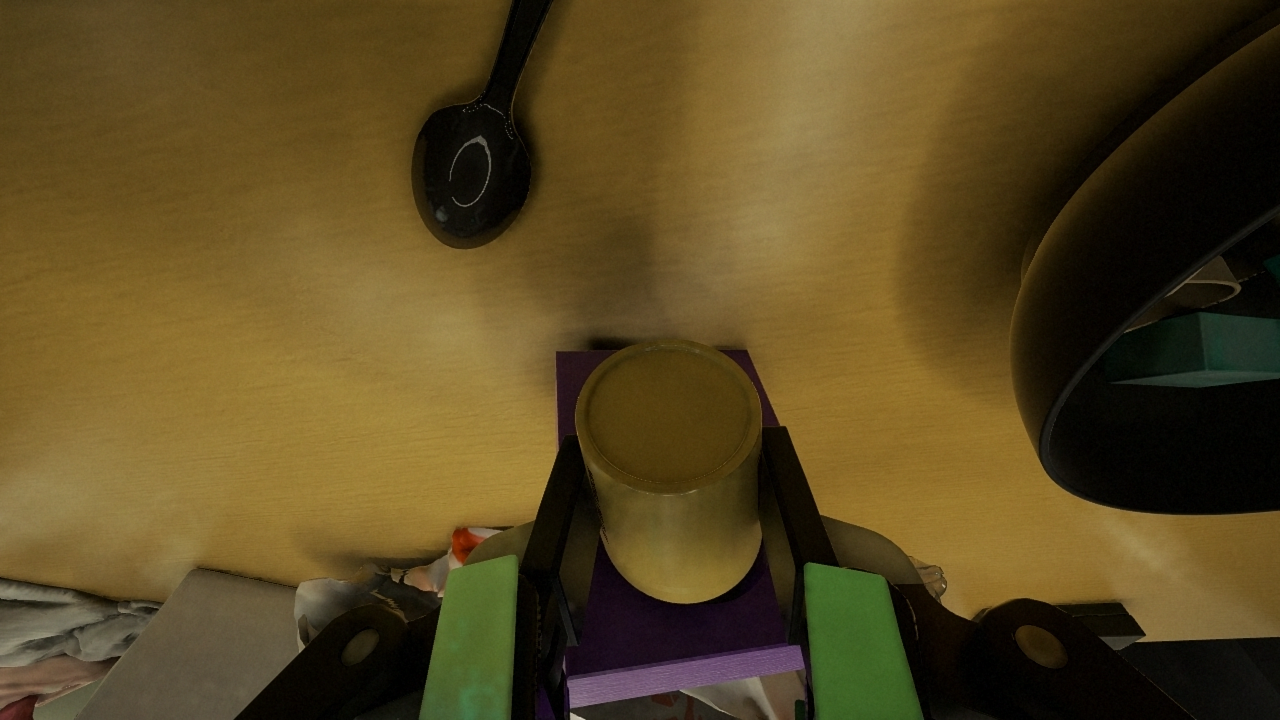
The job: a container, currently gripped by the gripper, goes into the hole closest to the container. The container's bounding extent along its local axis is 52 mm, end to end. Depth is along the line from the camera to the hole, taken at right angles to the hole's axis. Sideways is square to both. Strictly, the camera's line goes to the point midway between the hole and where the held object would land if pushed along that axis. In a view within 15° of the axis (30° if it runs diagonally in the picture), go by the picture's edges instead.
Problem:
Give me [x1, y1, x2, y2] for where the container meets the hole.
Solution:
[470, 330, 860, 720]
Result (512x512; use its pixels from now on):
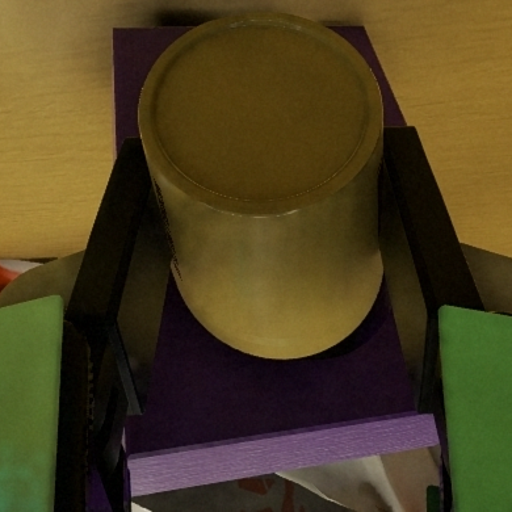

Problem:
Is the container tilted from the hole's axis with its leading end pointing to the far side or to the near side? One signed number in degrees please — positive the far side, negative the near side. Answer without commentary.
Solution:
8

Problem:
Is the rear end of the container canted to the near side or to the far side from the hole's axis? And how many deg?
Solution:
8° to the near side

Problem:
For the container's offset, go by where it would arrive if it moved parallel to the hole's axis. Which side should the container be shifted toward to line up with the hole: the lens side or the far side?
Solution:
the far side

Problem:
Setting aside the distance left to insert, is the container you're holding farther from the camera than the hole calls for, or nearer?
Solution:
Nearer

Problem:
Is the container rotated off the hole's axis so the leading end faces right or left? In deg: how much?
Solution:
12° right

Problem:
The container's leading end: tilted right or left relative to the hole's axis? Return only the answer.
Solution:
Right
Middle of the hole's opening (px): (295, 244)
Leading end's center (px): (274, 239)
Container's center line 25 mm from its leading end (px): (267, 181)
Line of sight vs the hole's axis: 29°
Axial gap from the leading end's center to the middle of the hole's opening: 12.1 mm
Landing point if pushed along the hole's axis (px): (263, 263)
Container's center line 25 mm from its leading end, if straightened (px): (301, 179)
